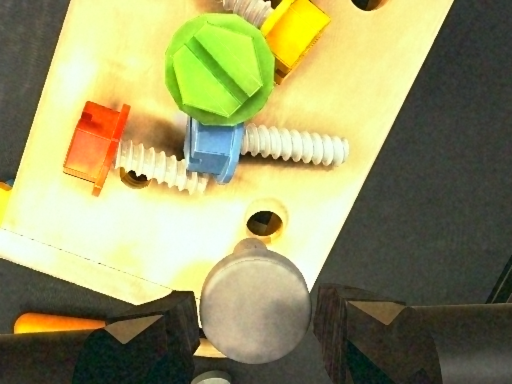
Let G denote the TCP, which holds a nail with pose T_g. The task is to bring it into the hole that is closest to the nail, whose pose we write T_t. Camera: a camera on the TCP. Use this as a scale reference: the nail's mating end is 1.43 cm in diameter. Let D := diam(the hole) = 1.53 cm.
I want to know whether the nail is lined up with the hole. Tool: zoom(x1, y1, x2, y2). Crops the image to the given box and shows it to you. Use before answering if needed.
zoom(130, 150, 320, 340)
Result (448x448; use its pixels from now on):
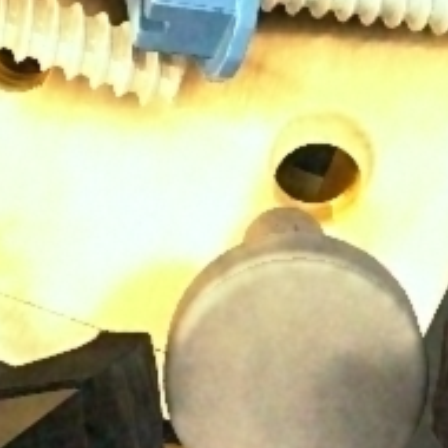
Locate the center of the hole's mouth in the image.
[318, 185]
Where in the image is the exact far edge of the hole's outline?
[322, 228]
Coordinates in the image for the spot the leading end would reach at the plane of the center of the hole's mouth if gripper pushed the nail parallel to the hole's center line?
[283, 224]
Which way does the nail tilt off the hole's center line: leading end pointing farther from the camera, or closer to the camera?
farther
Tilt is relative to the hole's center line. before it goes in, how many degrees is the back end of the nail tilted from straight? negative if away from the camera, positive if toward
+6°
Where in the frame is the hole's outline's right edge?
[363, 181]
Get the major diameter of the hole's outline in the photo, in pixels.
91 px
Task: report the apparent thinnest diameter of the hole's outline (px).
84 px
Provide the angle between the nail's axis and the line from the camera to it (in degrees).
18 degrees
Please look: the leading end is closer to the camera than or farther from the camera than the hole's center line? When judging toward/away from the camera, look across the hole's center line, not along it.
farther
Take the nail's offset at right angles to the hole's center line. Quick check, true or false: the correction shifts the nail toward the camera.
True
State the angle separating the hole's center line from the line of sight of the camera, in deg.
21 degrees
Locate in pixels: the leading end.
[284, 247]
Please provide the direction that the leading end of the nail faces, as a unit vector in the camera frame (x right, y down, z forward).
[-0.04, -0.19, 0.98]
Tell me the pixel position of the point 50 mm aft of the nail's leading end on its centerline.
[295, 369]
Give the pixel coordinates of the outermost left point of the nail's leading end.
[241, 251]
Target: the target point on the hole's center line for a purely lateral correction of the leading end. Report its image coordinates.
[321, 207]
